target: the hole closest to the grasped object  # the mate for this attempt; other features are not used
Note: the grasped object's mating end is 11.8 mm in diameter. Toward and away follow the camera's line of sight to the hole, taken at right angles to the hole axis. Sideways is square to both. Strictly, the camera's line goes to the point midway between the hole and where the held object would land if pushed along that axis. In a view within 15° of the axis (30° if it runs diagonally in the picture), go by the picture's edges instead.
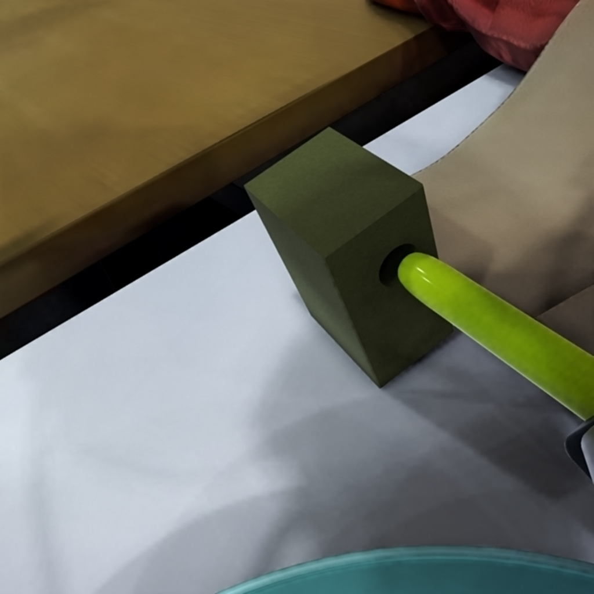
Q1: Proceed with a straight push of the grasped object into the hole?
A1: No. Tilt the grasped object's tail end 3° down in the image, pivoting on its leading end. Shift the grasped object 1.5 mm down in the image and 2.5 mm away from the camera. Then push it straight in.
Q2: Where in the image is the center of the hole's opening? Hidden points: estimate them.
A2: (399, 265)
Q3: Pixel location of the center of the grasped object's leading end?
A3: (407, 265)
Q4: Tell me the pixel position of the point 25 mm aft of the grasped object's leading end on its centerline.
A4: (478, 312)
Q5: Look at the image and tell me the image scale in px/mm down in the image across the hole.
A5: 3.6
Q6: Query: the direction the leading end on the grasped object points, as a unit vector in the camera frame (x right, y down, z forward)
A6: [-0.56, -0.50, 0.66]
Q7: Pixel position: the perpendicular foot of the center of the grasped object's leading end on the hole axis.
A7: (408, 272)
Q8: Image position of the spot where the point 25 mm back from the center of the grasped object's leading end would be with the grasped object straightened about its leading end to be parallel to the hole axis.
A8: (473, 316)
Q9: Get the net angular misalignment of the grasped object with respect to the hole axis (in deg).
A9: 4
